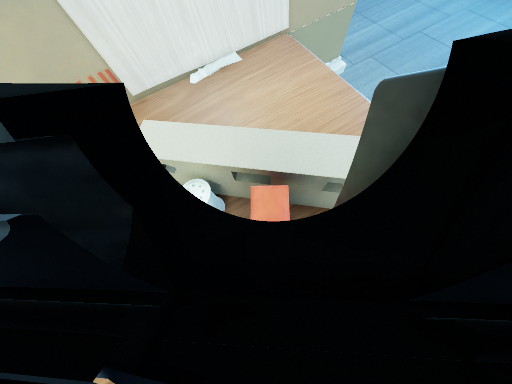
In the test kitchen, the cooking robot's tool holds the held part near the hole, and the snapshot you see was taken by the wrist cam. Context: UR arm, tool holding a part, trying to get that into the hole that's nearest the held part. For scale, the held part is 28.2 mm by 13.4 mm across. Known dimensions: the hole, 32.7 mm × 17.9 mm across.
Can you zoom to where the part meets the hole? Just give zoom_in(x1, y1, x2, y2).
zoom_in(210, 110, 350, 250)
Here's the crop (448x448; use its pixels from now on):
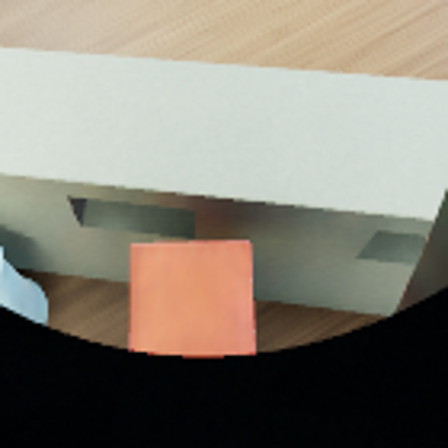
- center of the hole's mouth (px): [133, 218]
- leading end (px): [189, 247]
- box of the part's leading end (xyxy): [129, 240, 251, 253]
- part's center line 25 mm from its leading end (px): [191, 350]
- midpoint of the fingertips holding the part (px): [189, 416]
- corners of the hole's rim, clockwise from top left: [66, 196], [195, 210], [194, 239], [80, 226]
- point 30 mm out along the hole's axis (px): [112, 328]
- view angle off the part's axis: 79 degrees
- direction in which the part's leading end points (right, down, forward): [-0.01, -0.99, 0.17]
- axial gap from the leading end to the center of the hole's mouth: 9 mm
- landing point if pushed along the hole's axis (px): [194, 215]
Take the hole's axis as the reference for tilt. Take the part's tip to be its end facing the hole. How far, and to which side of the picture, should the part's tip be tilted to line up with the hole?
10° to the right
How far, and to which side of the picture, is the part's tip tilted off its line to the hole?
10° to the left
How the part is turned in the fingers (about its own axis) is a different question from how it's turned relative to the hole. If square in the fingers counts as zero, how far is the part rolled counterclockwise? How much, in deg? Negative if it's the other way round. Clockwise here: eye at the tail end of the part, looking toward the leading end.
-2
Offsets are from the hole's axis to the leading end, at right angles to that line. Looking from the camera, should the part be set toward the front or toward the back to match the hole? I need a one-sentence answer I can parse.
It should be set toward the back.
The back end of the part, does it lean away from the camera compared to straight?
Yes
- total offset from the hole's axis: 17 mm
